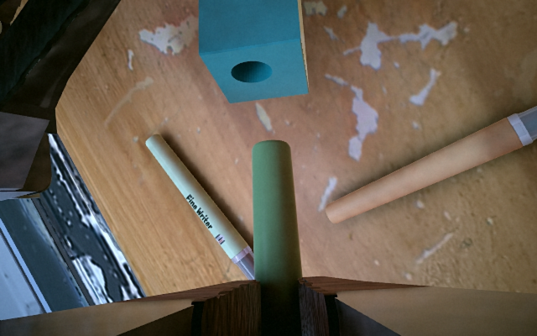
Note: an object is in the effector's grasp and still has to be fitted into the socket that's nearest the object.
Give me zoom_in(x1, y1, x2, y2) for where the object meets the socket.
zoom_in(100, 0, 430, 330)
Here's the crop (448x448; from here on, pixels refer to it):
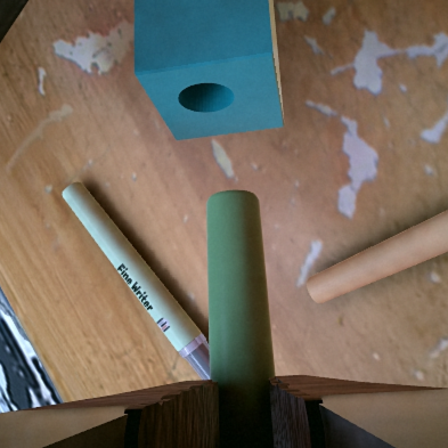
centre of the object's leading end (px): (232, 197)
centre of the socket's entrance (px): (206, 98)
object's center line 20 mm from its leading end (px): (238, 310)
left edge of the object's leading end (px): (205, 198)
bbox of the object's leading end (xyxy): [205, 187, 259, 206]
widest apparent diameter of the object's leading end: 53 px
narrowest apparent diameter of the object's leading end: 19 px
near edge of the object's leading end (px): (232, 187)
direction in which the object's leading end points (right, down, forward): [-0.05, -0.95, 0.30]
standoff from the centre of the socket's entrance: 25.0 mm
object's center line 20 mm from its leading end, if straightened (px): (239, 311)
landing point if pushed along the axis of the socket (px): (225, 73)

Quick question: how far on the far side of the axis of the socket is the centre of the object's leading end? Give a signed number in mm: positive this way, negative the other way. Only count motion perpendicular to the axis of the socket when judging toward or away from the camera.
-8.8

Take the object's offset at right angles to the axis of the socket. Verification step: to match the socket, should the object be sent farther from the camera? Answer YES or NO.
YES

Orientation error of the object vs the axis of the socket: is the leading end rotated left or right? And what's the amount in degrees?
0 degrees

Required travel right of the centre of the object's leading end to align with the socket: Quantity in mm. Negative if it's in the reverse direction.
-4.0

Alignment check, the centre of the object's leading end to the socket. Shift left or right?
left
